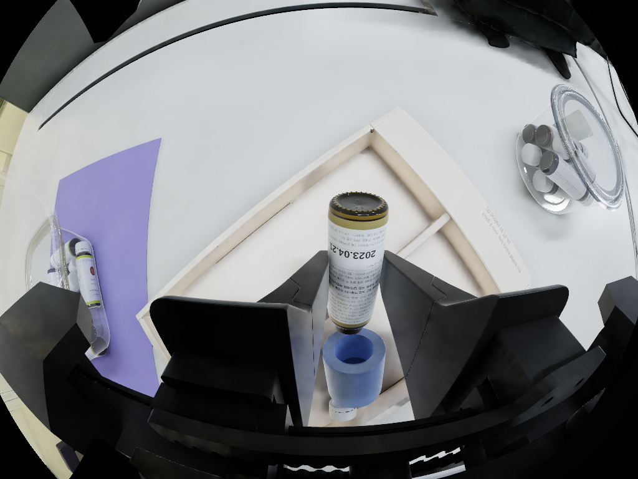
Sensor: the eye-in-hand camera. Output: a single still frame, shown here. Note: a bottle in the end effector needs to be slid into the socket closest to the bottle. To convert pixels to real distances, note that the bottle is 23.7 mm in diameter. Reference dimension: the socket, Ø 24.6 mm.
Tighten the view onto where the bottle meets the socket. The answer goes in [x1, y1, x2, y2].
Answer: [220, 160, 500, 440]
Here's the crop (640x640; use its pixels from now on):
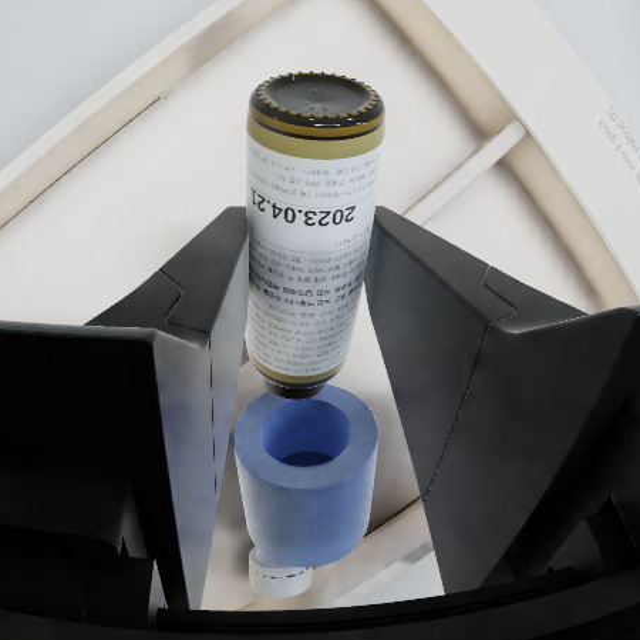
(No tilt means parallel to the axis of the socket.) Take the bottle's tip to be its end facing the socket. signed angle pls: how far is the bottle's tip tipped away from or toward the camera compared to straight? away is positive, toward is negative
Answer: +8°
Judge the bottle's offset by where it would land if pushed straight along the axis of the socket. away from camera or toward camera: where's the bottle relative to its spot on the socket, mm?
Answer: toward camera, 2.4 mm
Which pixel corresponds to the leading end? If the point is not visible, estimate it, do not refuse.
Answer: (295, 372)
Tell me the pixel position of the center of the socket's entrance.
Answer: (305, 431)
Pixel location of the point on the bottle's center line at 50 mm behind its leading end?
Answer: (310, 194)
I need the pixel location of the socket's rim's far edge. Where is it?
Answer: (304, 399)
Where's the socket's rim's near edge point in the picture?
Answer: (307, 466)
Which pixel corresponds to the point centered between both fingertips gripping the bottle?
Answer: (295, 231)
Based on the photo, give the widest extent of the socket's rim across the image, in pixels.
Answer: 92 px
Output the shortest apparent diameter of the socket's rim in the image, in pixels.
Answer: 67 px
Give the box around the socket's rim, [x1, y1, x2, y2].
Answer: [259, 399, 351, 466]
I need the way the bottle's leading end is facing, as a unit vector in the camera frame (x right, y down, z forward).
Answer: [0.02, 0.86, 0.52]
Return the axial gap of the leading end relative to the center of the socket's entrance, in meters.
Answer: 0.0244 m
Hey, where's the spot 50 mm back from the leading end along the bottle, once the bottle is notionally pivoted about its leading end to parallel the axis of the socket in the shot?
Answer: (282, 178)
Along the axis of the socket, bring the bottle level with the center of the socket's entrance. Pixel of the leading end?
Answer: (298, 438)
